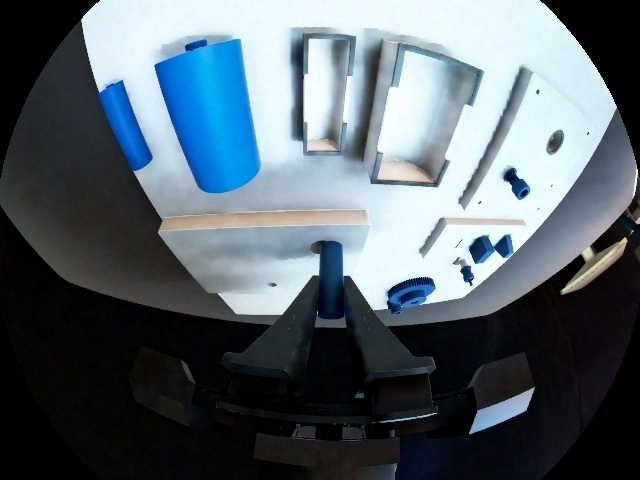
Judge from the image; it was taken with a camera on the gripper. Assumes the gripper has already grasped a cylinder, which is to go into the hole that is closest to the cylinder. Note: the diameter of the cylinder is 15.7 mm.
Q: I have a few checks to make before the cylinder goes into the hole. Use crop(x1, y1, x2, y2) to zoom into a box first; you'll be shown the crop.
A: crop(290, 220, 400, 330)
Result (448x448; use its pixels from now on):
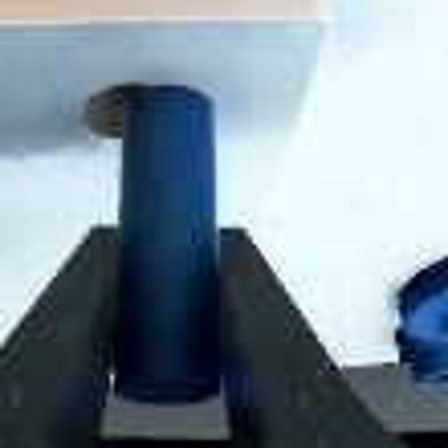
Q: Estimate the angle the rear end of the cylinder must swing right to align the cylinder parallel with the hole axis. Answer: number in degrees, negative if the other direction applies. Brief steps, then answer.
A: Leading end at (167, 109)
30 mm back along its center line: (167, 274)
If it were straight, that would be at (184, 270)
The difference has a component of 16.8 px left
At about 6.55 px/mm, that's 16.8 / 6.55 = 2.6 mm
Its rear end leans asin(2.6 / 30) = 5° that way, so its leading end points right
Final answer: 5
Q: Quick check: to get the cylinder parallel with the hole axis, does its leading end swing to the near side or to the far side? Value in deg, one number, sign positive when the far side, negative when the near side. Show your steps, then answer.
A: If it were straight, the cylinder would be seen about 56° from end-on
It's seen about 58° from end-on
Its rear end leans 58 - 56 = 2° to the far side, so its leading end points to the near side
Final answer: 2
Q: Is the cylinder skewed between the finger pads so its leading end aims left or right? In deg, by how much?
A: Left, 1°
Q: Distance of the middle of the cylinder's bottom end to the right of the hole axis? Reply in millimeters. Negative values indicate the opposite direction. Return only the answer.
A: 6.5
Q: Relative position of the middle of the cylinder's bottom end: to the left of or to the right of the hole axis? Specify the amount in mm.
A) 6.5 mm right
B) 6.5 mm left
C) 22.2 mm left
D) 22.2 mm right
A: A
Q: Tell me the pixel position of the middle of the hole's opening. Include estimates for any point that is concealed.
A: (130, 113)
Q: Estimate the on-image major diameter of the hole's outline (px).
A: 98 px
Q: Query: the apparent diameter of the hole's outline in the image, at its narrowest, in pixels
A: 55 px
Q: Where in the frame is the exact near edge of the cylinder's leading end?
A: (166, 83)
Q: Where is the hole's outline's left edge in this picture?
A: (81, 117)
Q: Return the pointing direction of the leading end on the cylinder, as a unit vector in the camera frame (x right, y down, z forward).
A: [0.03, -0.83, 0.56]
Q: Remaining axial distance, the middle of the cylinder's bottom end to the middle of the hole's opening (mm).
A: 1.1 mm
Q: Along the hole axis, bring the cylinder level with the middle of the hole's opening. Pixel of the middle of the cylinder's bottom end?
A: (167, 103)
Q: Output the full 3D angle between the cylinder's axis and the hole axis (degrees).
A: 5°
